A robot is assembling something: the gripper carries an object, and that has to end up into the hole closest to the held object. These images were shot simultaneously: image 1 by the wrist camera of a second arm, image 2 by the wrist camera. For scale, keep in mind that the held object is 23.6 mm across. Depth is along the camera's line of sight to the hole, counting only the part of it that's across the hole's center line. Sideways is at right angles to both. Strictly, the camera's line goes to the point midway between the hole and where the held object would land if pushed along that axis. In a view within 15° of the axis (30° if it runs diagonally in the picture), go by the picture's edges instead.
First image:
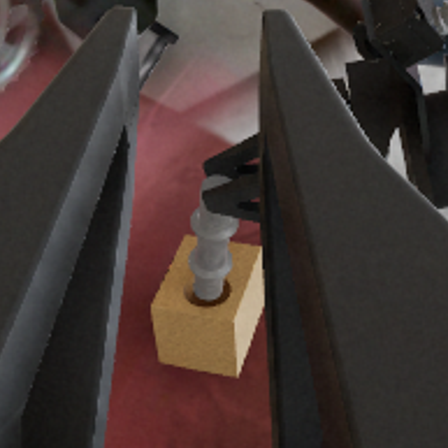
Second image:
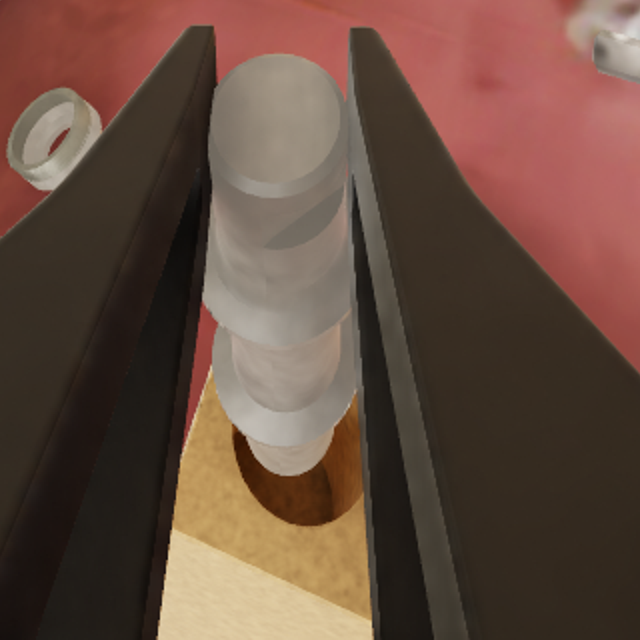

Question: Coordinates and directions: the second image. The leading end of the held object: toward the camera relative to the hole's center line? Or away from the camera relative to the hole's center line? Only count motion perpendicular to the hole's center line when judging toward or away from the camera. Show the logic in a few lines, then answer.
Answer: The second image: leading end at (289, 418), hole at (304, 429)
The first image: leading end at (207, 289), hole at (207, 290)
Let g be the gap along the axis, d the offset away from the second image's camera, and s the offset to the right in the second image
s ≈ -3.1 mm
In the second image it looks -0.2 mm out along the axis: 0.39 g + 0.92 d + 0.02 s = -0.2
In the first image it looks 0.7 mm out along the axis: 0.66 g + 0.42 d + 0.62 s = 0.7
Solving: g = 5.6 mm, d = -2.5 mm
So: Toward

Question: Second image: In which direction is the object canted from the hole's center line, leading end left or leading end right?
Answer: Right

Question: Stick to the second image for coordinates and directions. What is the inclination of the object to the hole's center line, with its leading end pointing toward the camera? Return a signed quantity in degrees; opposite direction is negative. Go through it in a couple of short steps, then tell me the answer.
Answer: Leading end at (289, 418)
50 mm back along its center line: (285, 309)
If it were straight, that would be at (356, 274)
The difference has a component of 66.2 px toward the camera
At about 6.76 px/mm, that's 66.2 / 6.76 = 9.8 mm
Its tail end leans asin(9.8 / 50) = 11° that way, so its leading end points away from the camera
So: -11

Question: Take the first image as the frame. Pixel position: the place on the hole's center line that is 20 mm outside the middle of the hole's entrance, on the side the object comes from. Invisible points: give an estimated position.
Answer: (205, 268)

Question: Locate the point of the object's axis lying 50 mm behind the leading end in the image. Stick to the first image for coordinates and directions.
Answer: (212, 245)

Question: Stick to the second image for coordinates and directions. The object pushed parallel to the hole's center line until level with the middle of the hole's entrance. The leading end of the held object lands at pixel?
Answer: (283, 432)

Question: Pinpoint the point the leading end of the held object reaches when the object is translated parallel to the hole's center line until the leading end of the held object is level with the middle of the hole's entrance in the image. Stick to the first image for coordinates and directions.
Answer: (208, 295)

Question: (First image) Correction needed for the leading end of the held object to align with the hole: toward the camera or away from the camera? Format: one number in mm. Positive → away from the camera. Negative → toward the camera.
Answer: 4.0

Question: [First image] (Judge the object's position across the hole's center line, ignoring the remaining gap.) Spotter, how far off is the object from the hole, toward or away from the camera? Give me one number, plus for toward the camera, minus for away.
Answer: +4.0 mm
